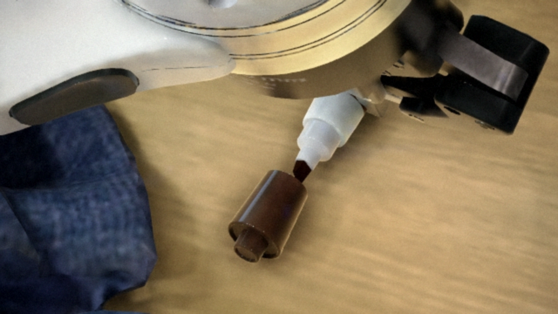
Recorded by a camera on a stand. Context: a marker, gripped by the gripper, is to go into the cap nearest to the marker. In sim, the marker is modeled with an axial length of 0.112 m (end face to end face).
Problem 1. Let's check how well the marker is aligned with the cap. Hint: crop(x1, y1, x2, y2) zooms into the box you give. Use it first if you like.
crop(210, 90, 360, 240)
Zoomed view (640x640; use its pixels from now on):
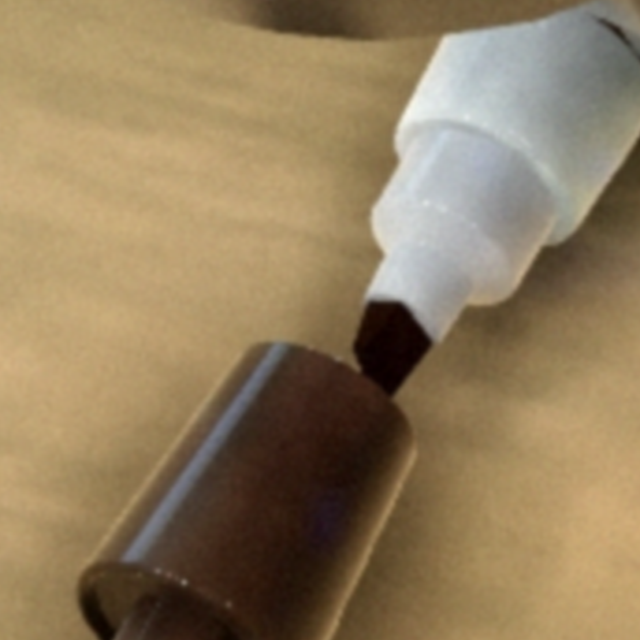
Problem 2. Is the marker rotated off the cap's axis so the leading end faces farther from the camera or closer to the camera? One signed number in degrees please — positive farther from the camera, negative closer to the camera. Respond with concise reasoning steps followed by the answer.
Leading end at (366, 391)
30 mm back along its center line: (542, 93)
If it were straight, that would be at (542, 92)
The difference has a component of 0.7 px farther from the camera
At about 6.34 px/mm, that's 0.7 / 6.34 = 0.1 mm
Its tail end leans asin(0.1 / 30) = 0° that way
Final answer: 0
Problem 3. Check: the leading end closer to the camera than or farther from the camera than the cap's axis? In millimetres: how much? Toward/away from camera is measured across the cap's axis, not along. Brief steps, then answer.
Leading end at (366, 391), cap at (327, 404)
Gap along the axis ≈ 2.8 mm
Pushed straight in, it lands at (349, 420)
Its miss has a component of 2.5 px farther from the camera
Scale that way ≈ 5.95 px/mm
Offset = 2.5 / 5.95 = 0.4 mm
Final answer: Farther, 0.4 mm
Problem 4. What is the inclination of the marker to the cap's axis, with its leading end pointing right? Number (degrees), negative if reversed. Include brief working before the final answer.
Leading end at (366, 391)
30 mm back along its center line: (542, 93)
If it were straight, that would be at (542, 92)
The difference has a component of 1.0 px right
At about 12.96 px/mm, that's 1.0 / 12.96 = 0.1 mm
Its tail end leans asin(0.1 / 30) = 0° that way
Final answer: 0
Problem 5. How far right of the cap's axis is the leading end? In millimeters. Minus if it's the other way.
2.0
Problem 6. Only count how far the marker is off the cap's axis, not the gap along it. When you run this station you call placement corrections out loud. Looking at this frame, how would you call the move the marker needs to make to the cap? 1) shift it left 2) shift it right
1
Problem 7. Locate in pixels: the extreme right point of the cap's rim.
(407, 452)
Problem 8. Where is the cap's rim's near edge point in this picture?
(348, 368)
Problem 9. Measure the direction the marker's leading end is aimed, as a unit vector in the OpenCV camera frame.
[-0.46, 0.76, -0.46]
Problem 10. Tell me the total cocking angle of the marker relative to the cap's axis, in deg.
0°
